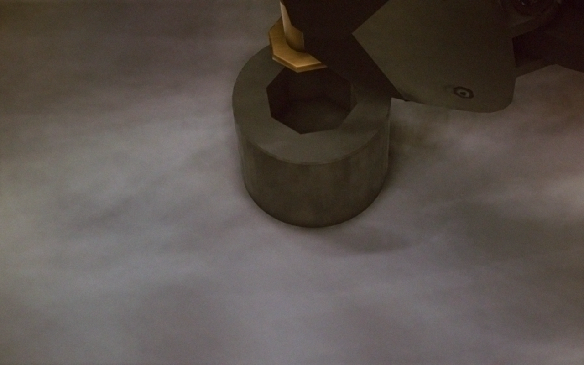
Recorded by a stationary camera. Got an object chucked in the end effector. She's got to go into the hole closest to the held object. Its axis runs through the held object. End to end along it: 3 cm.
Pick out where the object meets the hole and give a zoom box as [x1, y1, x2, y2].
[200, 0, 400, 200]
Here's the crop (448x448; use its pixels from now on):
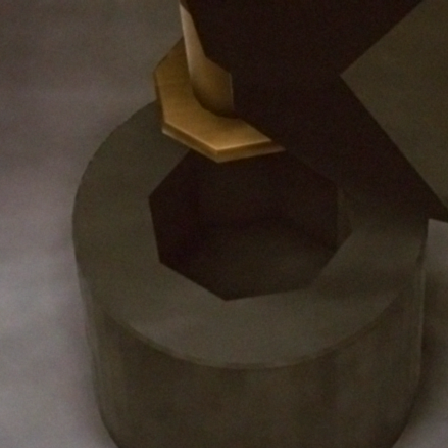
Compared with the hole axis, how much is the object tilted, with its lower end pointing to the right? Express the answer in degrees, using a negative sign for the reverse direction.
+3
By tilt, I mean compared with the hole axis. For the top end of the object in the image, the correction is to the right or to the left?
right
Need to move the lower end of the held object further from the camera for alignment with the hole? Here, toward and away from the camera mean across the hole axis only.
No
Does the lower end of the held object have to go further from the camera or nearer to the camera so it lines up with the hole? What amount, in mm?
Nearer, 3 mm
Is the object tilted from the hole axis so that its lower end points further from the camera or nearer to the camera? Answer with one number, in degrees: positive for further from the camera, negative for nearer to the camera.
+1
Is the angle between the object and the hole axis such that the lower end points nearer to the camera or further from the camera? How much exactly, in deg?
Further, 1 degree
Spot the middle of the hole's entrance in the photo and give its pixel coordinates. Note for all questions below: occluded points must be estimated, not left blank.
(249, 214)
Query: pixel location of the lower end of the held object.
(238, 93)
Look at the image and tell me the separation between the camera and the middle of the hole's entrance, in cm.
32.2 cm
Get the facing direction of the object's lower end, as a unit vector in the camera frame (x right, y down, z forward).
[0.08, 0.49, 0.87]
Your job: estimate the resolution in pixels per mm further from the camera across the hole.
7.1
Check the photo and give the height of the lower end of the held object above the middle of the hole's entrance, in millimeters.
20 mm
